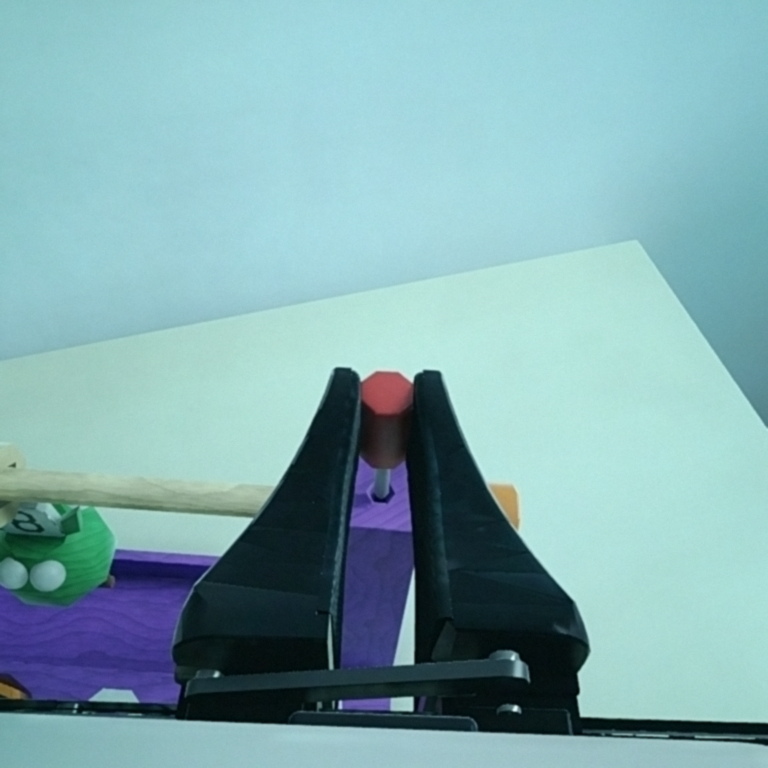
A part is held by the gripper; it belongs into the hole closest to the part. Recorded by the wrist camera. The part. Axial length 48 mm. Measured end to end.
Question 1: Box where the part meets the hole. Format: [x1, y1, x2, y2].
[330, 430, 440, 540]
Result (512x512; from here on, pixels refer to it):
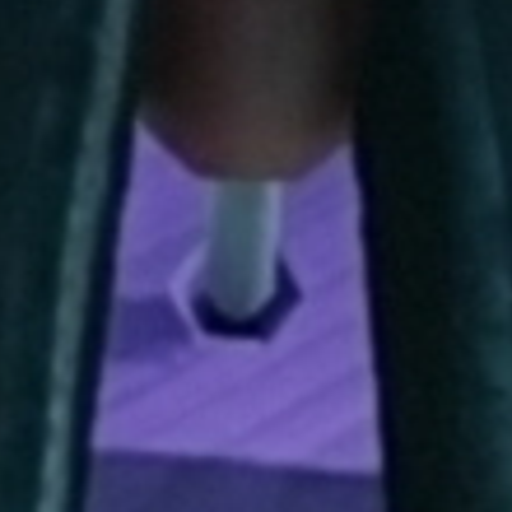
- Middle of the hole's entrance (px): [234, 290]
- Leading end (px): [237, 305]
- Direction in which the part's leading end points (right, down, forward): [-0.03, 0.62, 0.79]
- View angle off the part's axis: 29°
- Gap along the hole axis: 1.7 mm
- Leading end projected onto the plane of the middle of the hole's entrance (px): [236, 317]
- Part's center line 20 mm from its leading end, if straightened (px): [250, 146]
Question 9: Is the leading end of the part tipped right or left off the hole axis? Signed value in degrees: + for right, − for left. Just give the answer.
1
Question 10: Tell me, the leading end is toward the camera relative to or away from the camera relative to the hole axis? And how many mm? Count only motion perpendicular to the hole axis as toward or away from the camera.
1.8 mm toward
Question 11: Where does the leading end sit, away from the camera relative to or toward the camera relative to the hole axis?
Toward
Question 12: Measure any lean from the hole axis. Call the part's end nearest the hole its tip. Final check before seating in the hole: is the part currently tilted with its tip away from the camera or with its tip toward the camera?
It is tilted with its tip 3° toward the camera.
